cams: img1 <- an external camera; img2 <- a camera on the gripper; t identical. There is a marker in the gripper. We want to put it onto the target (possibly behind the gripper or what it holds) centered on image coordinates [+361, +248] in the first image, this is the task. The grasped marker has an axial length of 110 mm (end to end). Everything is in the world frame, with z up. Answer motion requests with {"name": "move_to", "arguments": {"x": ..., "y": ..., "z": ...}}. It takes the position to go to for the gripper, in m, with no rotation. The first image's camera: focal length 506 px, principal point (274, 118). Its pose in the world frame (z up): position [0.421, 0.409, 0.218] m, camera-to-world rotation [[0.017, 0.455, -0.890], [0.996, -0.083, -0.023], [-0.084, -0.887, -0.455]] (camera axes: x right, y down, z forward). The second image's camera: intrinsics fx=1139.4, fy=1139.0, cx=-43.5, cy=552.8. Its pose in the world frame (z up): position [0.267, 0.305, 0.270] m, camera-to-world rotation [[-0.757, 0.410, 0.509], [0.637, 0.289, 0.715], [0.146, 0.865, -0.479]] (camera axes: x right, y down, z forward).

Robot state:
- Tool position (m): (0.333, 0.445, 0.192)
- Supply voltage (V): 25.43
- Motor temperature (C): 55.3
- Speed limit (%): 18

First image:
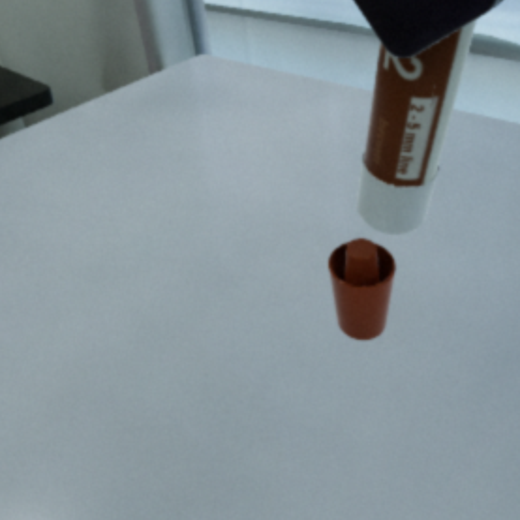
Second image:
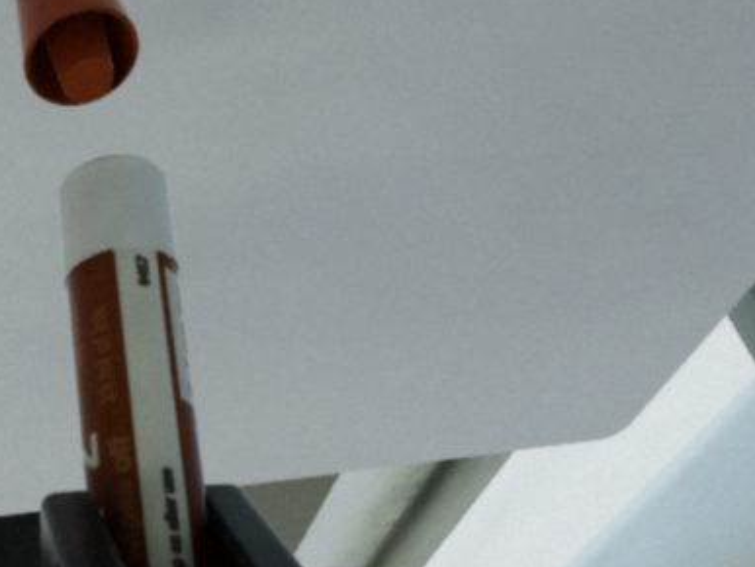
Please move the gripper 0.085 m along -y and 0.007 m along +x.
{"name": "move_to", "arguments": {"x": 0.340, "y": 0.360, "z": 0.192}}
